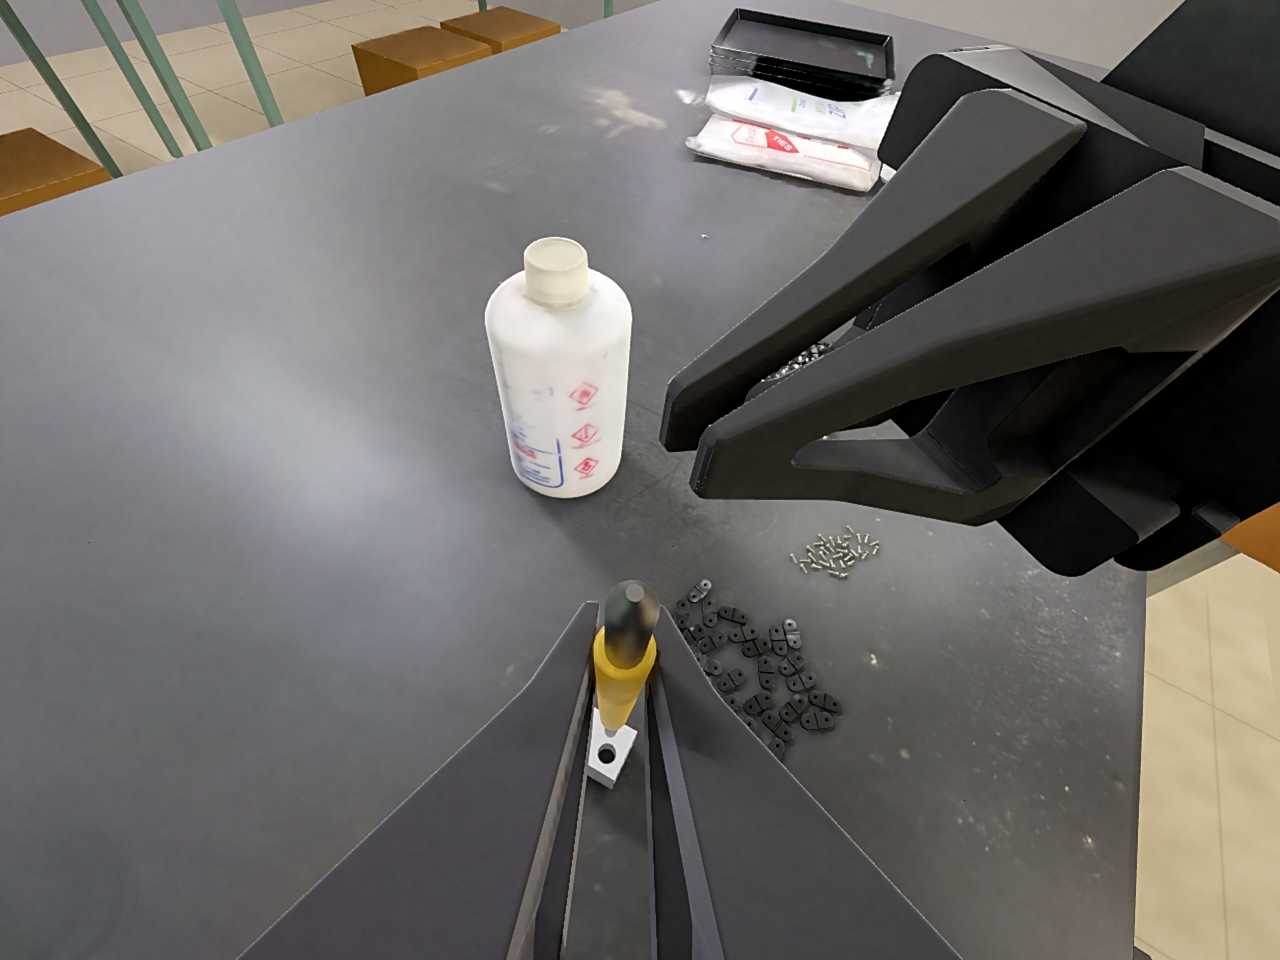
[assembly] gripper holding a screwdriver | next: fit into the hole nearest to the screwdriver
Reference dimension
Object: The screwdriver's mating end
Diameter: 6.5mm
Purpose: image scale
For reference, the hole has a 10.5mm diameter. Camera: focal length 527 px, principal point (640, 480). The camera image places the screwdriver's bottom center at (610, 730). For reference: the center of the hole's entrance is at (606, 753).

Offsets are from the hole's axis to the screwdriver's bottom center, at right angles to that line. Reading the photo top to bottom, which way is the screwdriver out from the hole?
Toward the top

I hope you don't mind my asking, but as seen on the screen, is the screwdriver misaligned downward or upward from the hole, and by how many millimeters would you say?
Upward, 6.5 mm

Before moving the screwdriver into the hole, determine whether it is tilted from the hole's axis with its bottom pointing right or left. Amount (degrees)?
right, 1°

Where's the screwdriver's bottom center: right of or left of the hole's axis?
right

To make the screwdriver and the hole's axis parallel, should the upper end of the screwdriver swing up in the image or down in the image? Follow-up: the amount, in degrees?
up, 8°

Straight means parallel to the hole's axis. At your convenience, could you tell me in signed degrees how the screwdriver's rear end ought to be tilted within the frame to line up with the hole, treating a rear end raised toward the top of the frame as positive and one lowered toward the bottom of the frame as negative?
+8°

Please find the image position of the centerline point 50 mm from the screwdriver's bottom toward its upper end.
(611, 724)

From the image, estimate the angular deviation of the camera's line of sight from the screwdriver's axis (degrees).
3°

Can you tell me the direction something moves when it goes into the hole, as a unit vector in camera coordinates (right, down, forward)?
[-0.08, 0.59, 0.80]

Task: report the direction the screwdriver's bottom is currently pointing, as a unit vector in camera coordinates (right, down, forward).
[-0.06, 0.48, 0.88]

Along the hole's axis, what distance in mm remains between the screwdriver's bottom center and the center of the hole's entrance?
Hard to tell when looking along the axis: probably 1 to 35 mm. A side view would settle it.

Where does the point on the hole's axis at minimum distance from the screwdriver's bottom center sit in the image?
(608, 744)

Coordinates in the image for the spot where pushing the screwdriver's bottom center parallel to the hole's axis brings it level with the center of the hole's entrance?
(608, 740)

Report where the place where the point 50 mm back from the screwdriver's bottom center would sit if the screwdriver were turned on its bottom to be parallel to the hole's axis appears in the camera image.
(615, 707)
